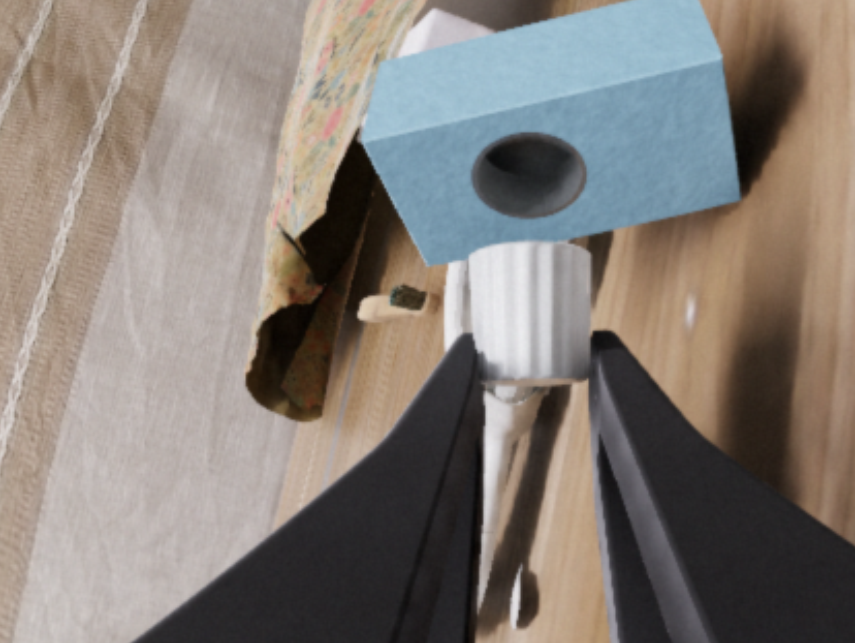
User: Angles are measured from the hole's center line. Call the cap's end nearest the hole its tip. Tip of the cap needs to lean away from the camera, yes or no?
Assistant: Yes
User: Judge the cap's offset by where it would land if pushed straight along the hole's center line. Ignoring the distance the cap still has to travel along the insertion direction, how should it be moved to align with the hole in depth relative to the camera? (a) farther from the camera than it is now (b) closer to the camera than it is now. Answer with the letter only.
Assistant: a
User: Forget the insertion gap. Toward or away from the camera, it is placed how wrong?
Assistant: Too much toward the camera
